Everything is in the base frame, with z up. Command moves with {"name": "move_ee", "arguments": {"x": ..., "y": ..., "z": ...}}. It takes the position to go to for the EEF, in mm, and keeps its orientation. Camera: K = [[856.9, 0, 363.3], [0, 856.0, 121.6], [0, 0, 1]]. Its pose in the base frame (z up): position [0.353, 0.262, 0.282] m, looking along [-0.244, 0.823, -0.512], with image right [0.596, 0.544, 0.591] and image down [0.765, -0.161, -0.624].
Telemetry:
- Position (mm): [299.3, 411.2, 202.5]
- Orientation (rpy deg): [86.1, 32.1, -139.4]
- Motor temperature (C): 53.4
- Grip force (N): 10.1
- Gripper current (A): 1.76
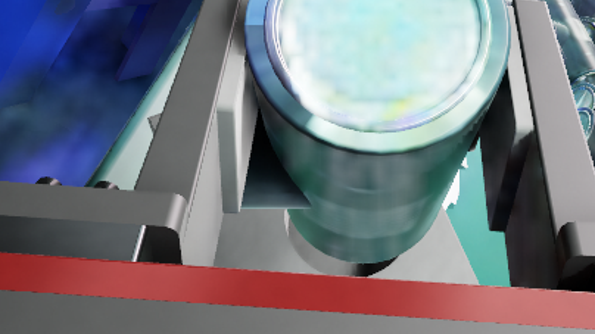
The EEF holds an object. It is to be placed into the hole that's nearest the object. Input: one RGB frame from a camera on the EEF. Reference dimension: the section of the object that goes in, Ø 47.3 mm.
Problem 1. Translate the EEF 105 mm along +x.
{"name": "move_ee", "arguments": {"x": 404.3, "y": 411.2, "z": 202.5}}
